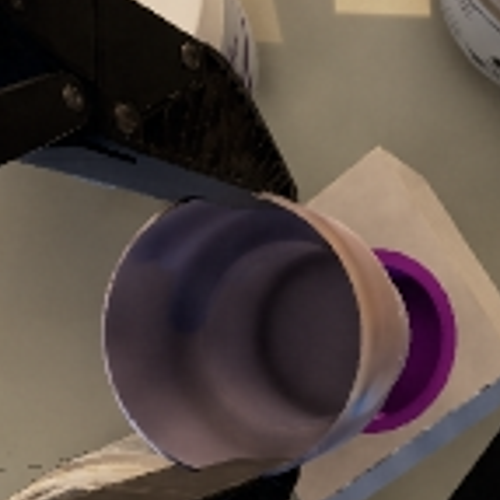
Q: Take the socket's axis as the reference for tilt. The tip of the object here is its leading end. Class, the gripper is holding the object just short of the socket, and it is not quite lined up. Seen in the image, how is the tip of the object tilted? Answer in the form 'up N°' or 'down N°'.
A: up 5°
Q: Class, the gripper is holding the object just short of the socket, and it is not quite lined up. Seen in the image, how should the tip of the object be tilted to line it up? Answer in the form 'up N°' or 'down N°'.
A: down 5°
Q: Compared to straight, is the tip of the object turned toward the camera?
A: No
